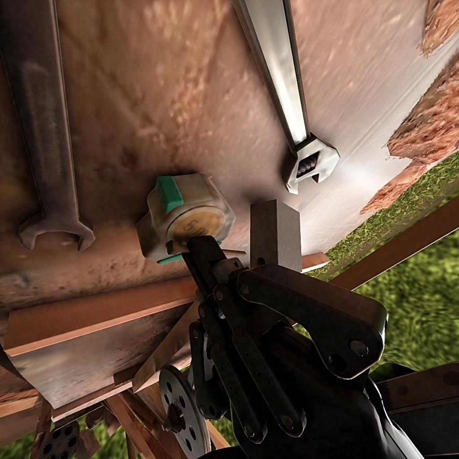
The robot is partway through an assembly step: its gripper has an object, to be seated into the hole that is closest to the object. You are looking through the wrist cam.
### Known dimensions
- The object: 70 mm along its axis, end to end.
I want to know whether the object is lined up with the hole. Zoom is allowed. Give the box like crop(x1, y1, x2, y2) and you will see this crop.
crop(200, 210, 300, 310)
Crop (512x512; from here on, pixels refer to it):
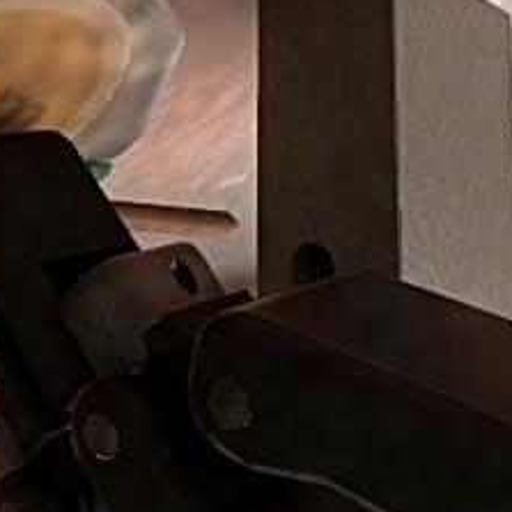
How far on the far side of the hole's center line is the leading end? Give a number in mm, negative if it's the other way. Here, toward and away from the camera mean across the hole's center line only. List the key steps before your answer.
Leading end at [243, 226], hole at [311, 268]
Gap along the axis ≈ 19.1 mm
Pushed straight in, it lands at [301, 231]
Its miss has a component of 12.0 px to the far side
Scale that way ≈ 4.71 px/mm
Offset = 12.0 / 4.71 = 2.5 mm
=> 2.5
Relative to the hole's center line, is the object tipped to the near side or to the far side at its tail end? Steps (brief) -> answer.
If it were straight, the object would be seen about 35° from end-on
It's seen about 46° from end-on
Its tail end leans 46 - 35 = 11° to the far side, so its leading end points to the near side
=> far side
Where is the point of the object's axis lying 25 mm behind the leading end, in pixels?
[128, 216]
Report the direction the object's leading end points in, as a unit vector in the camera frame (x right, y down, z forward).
[0.77, 0.14, 0.62]
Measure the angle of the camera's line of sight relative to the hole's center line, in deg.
31 degrees
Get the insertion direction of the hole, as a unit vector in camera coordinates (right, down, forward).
[0.64, 0.15, 0.75]
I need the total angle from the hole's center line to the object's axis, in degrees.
11 degrees
